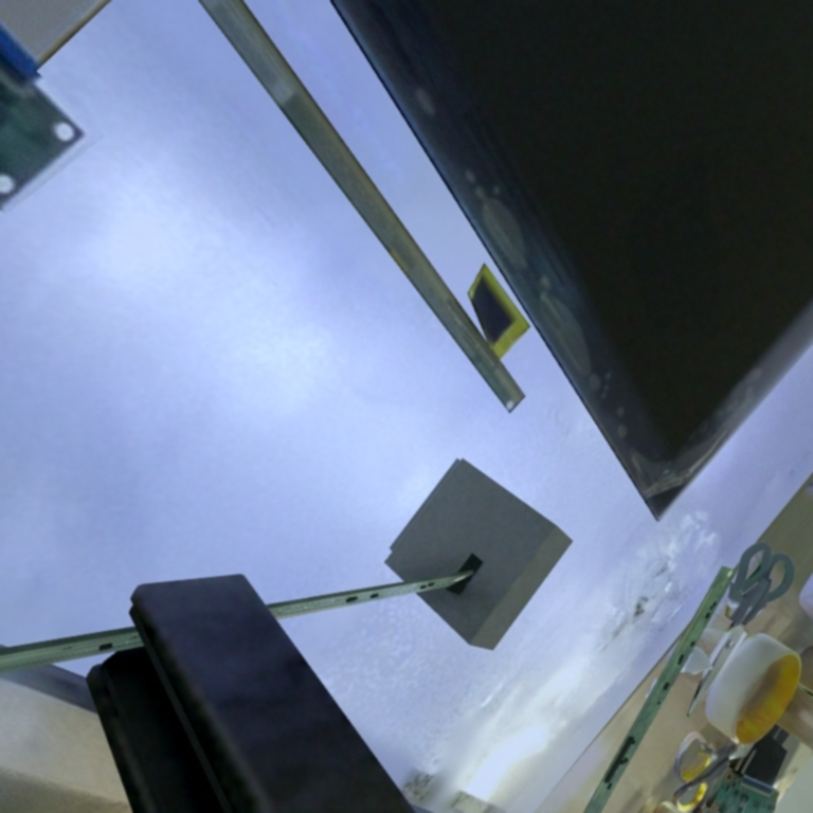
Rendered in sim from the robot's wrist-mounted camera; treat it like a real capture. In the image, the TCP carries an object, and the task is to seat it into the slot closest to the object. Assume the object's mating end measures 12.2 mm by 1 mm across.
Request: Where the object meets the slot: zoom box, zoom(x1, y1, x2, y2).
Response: zoom(380, 530, 490, 640)
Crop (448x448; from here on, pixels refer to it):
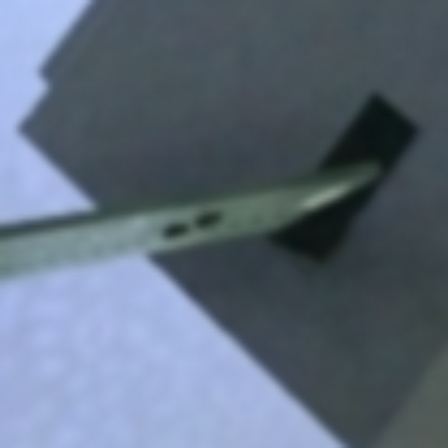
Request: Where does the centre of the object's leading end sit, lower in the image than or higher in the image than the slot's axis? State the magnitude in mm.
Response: 1 mm lower
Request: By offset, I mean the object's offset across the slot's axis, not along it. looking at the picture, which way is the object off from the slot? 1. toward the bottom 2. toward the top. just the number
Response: 1
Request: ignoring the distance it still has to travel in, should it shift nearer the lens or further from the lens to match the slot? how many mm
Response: further from the lens, 1 mm
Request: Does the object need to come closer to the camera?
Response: No.
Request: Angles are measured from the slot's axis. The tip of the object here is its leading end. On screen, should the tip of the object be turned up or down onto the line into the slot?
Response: down
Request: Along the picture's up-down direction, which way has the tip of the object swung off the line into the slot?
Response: Upward
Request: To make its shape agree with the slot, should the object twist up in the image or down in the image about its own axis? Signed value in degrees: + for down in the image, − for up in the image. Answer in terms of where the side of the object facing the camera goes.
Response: -30
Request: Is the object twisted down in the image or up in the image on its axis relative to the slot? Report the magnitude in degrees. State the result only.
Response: 30 degrees down
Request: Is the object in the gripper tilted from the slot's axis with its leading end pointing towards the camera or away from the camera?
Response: Towards
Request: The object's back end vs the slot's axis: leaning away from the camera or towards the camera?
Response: Away
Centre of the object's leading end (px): [327, 195]
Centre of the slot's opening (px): [341, 185]
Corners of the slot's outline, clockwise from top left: [374, 90], [421, 129], [308, 281], [263, 240]
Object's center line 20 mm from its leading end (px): [203, 217]
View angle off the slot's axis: 24 degrees
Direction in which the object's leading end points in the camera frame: [0.59, 0.13, 0.80]
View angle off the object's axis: 32 degrees
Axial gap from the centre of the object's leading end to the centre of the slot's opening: 4 mm
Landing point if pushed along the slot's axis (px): [343, 202]
